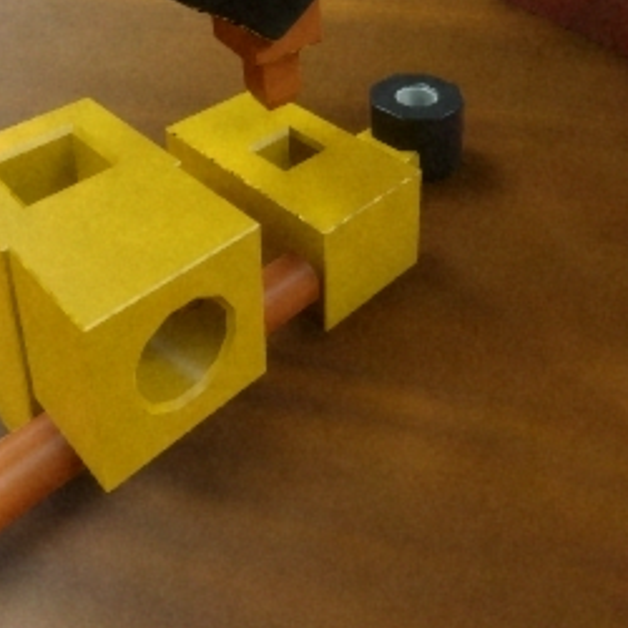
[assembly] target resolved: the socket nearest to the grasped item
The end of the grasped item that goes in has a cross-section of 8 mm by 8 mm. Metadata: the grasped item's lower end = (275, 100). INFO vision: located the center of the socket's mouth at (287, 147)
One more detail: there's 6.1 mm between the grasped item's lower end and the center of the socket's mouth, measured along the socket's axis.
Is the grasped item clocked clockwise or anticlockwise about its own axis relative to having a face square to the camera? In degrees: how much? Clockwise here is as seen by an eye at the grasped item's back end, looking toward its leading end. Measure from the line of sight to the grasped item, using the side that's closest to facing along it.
28° anticlockwise

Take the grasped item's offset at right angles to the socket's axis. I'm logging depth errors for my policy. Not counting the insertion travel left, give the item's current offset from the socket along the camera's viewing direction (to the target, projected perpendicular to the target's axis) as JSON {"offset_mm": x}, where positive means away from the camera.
{"offset_mm": 6.9}

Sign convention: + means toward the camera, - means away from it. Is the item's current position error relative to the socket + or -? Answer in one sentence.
The error is -.

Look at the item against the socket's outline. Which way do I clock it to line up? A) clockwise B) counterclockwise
B

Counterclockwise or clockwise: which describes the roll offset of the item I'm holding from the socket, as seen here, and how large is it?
Clockwise, 10°.

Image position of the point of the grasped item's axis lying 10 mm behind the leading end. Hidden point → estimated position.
(269, 54)

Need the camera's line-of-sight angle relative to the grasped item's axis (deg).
57

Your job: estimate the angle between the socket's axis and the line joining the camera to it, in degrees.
57

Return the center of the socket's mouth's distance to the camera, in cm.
14.7 cm

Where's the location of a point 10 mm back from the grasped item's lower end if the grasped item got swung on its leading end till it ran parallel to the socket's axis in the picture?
(273, 53)

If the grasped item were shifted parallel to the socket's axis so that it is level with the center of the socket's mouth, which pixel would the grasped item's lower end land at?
(275, 128)

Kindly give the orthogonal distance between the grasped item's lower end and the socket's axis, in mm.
7.1

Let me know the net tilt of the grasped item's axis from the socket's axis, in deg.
5
